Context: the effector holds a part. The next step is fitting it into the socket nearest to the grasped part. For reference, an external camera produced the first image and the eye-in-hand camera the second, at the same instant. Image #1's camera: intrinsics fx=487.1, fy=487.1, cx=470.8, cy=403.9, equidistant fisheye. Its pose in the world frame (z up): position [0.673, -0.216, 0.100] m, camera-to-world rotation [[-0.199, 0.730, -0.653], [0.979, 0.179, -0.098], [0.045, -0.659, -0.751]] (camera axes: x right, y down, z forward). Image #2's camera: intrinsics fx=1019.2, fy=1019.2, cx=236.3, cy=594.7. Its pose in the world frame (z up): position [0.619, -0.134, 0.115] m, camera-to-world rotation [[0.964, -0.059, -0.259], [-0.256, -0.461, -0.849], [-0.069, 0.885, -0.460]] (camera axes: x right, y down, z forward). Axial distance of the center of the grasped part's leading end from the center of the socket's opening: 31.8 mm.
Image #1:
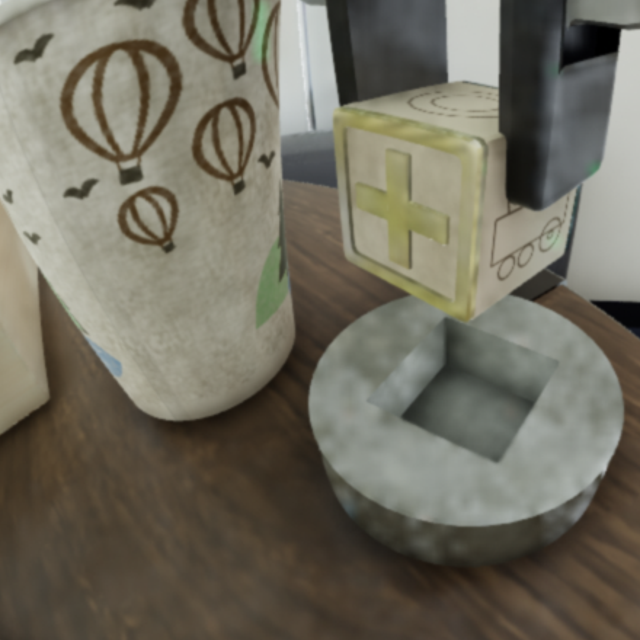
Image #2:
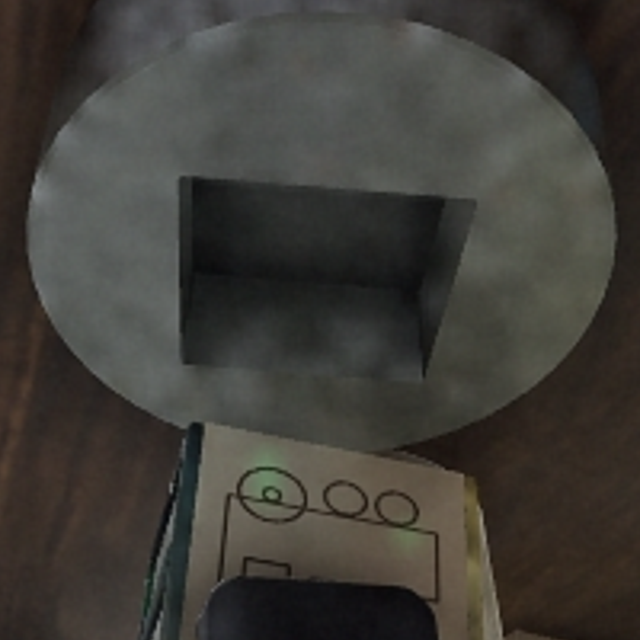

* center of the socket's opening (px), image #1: [467, 380]
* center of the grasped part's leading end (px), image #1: [459, 254]
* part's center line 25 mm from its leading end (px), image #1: [466, 126]
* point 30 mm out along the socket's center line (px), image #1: [474, 268]
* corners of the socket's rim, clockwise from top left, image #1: [445, 316], [560, 361], [497, 464], [365, 401]
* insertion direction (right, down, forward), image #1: [-0.05, 0.66, 0.75]
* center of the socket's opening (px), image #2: [313, 290]
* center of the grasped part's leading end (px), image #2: [299, 516]
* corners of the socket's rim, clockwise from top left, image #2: [177, 175], [479, 199], [422, 383], [180, 364]
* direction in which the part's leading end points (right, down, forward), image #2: [0.08, -0.88, 0.47]
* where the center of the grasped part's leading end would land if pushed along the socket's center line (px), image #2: [309, 309]
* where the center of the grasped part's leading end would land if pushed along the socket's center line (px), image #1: [455, 374]

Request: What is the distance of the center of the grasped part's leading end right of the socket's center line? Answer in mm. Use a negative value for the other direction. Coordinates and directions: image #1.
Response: -3

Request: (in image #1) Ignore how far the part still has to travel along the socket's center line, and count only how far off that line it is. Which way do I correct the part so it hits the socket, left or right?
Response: right

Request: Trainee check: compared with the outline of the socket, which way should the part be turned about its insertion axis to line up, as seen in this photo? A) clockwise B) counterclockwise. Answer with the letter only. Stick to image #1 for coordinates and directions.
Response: B

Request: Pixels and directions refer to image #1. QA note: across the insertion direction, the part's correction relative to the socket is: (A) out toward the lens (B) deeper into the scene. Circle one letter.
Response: A

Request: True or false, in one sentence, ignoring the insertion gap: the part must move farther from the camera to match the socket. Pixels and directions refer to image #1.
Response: False, it must not move farther from the camera.

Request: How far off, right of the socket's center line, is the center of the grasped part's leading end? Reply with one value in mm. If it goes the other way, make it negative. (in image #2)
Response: 0
